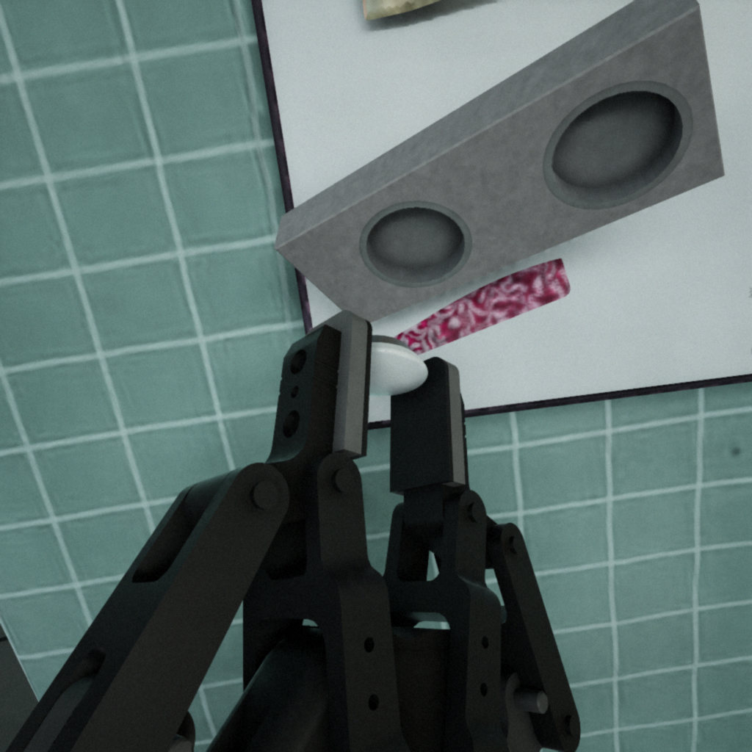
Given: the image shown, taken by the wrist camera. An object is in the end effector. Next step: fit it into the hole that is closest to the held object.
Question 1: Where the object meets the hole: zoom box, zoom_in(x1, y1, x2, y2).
zoom_in(270, 130, 580, 440)
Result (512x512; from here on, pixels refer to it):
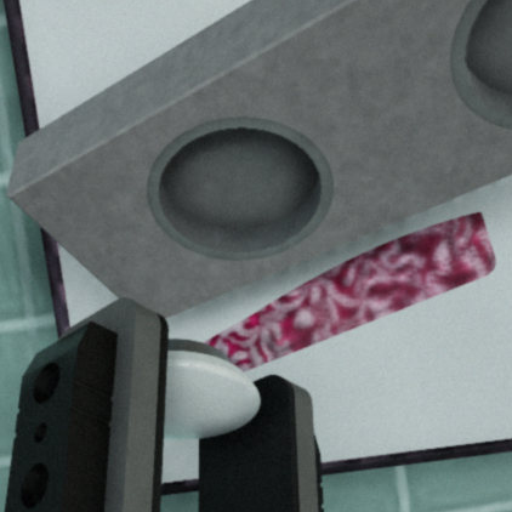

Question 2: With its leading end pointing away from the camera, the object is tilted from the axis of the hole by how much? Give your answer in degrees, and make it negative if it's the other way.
-8

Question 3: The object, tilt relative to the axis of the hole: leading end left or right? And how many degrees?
Left, 1°

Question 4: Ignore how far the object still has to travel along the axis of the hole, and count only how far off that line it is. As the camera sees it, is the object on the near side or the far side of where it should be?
the far side

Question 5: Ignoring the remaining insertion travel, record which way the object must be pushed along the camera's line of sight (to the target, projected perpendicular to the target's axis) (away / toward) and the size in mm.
Toward, 10.2 mm

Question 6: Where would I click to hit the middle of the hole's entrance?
x=239, y=195

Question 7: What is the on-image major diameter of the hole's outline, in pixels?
162 px

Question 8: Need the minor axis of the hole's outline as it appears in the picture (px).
124 px

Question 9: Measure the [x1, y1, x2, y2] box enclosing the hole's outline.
[158, 127, 321, 252]

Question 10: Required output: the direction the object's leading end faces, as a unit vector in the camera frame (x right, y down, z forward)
[0.02, -0.90, 0.43]

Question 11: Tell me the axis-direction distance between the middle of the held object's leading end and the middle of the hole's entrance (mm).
32.8 mm

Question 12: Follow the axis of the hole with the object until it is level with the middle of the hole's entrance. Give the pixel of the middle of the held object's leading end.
x=183, y=233

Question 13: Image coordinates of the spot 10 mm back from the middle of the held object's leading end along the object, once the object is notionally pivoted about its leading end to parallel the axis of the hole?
x=173, y=413

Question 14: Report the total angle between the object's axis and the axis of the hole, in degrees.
8°
